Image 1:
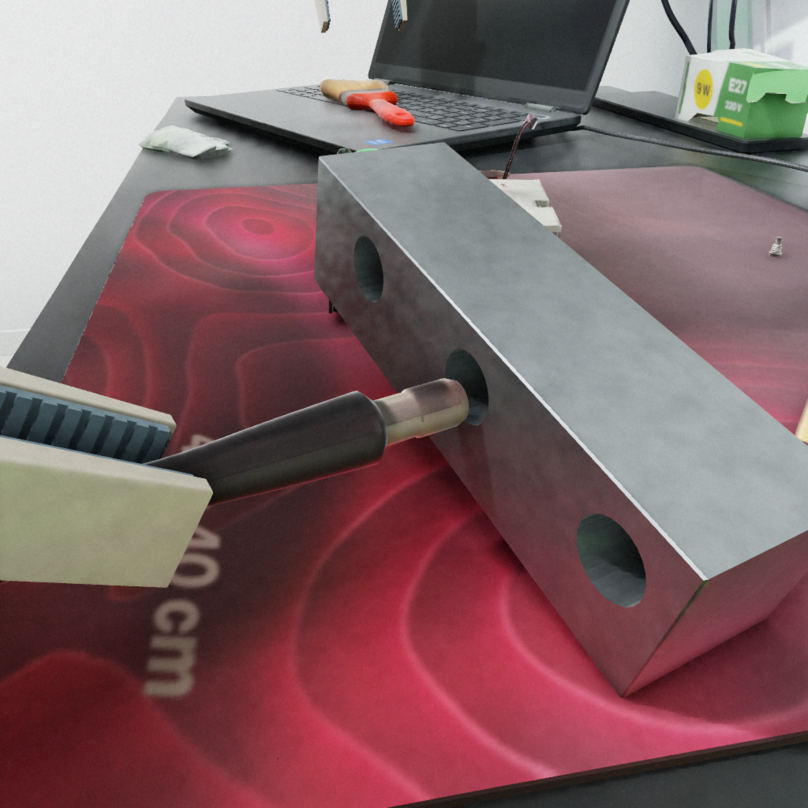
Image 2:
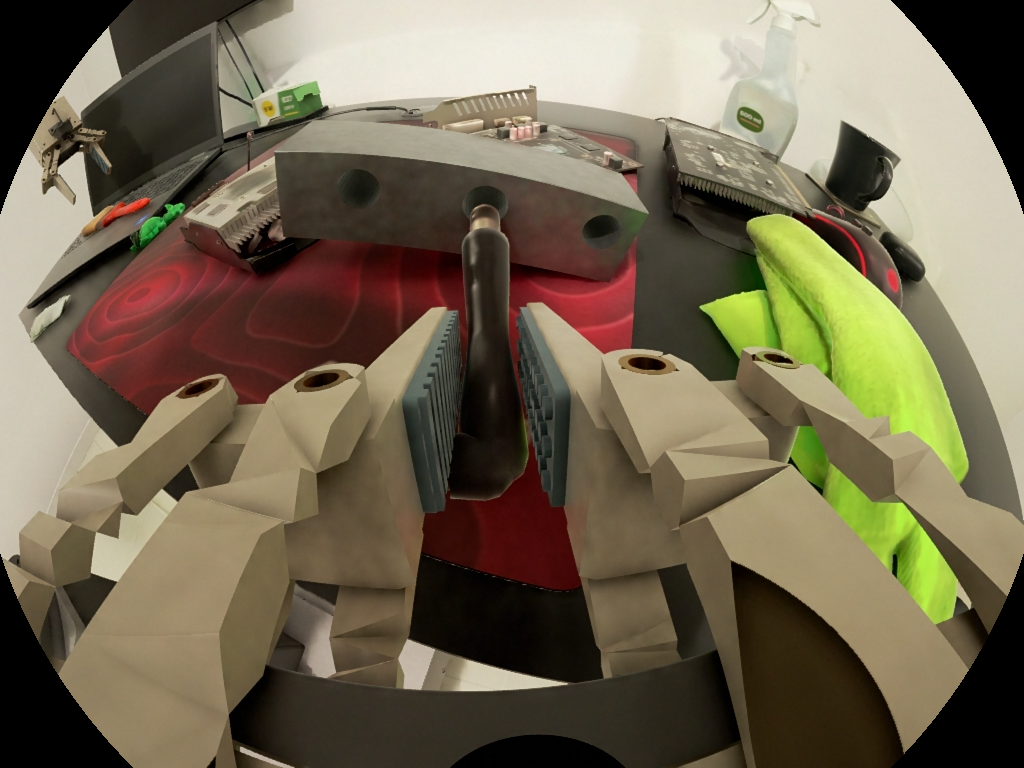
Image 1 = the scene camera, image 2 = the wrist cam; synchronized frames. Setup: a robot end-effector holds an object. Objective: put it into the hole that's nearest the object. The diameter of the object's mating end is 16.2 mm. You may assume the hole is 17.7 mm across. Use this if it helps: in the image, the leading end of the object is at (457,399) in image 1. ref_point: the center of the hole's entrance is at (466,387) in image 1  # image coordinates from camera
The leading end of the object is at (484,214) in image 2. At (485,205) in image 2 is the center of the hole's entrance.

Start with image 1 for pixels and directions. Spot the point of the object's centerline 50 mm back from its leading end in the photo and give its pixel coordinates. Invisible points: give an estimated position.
(244,462)
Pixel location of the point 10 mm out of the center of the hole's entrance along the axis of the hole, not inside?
(427,398)
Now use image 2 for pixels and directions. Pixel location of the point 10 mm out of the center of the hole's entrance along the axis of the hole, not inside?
(485,217)
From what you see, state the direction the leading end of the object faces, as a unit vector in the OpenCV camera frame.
[-0.06, -0.82, 0.57]
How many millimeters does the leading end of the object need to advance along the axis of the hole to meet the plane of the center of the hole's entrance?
1.9 mm
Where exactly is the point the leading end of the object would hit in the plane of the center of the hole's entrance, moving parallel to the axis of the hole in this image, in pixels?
(484,212)
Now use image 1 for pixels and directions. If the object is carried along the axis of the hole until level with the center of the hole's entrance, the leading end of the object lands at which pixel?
(464,397)
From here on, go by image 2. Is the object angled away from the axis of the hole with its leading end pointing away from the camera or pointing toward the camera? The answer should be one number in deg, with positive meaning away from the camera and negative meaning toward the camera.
0
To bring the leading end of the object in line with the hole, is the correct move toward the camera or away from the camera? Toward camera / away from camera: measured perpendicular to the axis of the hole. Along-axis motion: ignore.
Toward
